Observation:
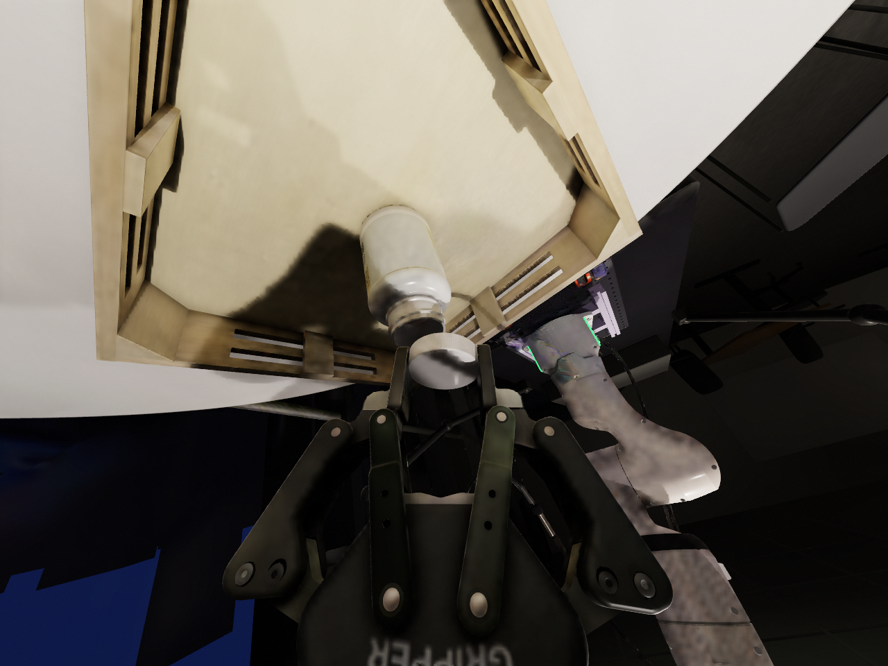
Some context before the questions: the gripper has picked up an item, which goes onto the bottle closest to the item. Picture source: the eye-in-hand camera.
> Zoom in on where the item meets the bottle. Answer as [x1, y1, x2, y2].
[320, 260, 490, 430]
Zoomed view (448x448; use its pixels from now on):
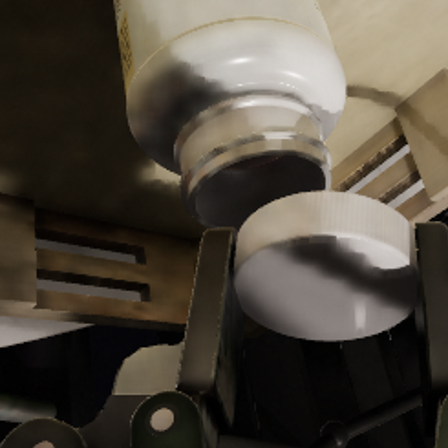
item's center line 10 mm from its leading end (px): (326, 289)
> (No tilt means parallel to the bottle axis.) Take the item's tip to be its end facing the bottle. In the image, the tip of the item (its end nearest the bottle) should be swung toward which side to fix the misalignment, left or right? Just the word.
left
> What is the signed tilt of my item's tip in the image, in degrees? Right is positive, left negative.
14°
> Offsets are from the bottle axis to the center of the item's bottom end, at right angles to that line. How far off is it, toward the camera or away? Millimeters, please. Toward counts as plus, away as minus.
+3 mm
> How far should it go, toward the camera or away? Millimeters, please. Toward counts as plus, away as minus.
-3 mm
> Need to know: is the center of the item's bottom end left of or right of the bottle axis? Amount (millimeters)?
right, 11 mm
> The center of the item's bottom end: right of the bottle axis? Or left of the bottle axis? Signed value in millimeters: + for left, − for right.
-11
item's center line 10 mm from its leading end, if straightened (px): (339, 292)
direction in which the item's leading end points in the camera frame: [0.02, -0.74, 0.67]
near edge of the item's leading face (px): (319, 190)
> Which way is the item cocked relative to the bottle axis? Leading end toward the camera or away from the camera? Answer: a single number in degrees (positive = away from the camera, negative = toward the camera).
11
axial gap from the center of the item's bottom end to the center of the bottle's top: 21 mm
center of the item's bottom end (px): (327, 251)
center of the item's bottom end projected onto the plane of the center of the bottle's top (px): (306, 176)
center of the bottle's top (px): (261, 195)
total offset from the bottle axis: 12 mm
